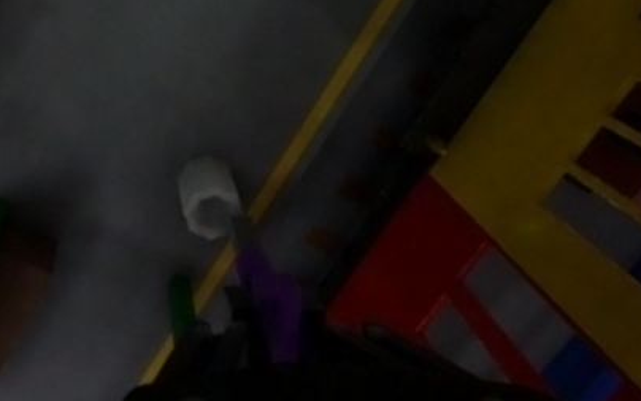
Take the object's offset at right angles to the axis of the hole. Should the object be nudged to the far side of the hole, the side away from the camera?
No
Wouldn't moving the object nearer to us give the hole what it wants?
Yes
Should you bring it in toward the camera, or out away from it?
In toward the camera
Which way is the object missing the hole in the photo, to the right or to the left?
It's missing it to the right.
